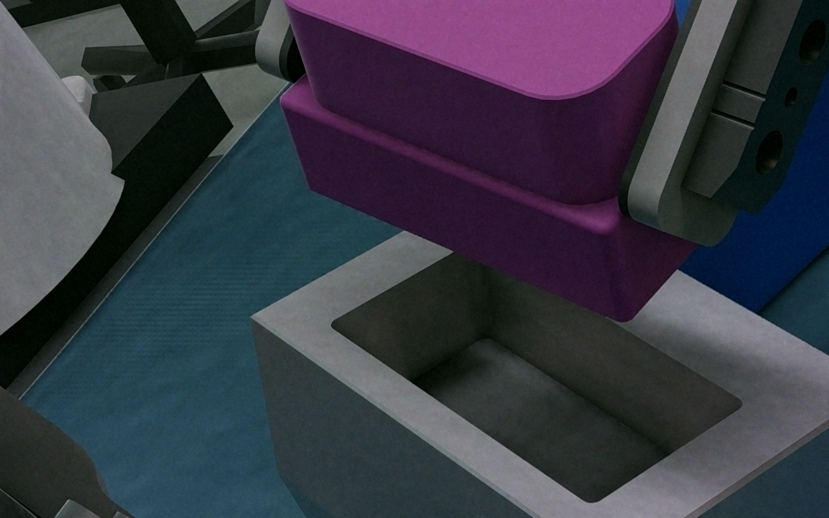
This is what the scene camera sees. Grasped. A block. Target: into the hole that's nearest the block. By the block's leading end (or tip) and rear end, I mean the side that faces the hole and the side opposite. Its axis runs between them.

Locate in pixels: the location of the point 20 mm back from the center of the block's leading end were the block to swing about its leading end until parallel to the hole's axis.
x=510, y=76
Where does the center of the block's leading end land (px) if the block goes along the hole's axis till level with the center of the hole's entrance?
x=536, y=357
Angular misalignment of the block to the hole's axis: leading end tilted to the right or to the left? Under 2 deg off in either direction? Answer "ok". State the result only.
right
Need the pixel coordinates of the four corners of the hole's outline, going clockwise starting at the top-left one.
x=326, y=324, x=476, y=239, x=747, y=403, x=591, y=506
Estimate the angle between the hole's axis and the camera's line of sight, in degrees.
52 deg
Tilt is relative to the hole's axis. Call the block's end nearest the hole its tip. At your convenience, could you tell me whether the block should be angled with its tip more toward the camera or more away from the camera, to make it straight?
Toward
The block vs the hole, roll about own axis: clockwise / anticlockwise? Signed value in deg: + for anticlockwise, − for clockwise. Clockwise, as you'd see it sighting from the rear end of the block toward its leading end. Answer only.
10
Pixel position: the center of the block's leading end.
x=520, y=189
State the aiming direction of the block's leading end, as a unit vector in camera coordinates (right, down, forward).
[0.21, 0.70, 0.68]
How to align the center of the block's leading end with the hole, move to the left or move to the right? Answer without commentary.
left
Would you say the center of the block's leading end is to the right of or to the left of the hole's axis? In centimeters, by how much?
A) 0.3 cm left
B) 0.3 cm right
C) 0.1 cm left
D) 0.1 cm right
D
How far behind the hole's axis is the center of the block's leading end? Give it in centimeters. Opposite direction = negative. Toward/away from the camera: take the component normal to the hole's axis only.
0.1
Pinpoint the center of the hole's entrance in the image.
x=529, y=362
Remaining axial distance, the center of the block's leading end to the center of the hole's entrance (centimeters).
3.2 cm
